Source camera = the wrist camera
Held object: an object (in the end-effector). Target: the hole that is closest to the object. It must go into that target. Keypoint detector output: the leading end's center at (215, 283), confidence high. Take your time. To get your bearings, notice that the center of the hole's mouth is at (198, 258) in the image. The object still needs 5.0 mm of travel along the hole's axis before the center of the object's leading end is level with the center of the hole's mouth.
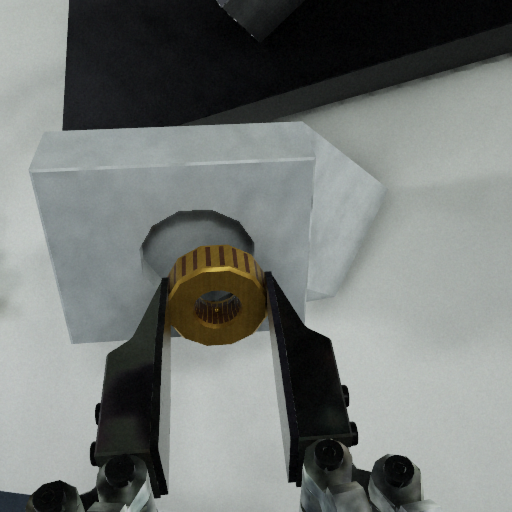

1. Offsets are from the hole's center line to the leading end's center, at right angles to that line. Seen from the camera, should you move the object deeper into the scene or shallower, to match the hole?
Shallower
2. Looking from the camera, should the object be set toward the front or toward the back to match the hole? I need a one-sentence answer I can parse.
It should be set toward the front.
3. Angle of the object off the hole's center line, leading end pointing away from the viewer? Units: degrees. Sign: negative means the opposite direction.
+1.2
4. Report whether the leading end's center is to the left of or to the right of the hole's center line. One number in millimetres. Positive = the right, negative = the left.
+4.8
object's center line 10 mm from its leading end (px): (217, 305)
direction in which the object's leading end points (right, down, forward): [-0.09, -0.57, 0.81]
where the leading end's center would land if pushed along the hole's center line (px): (215, 272)
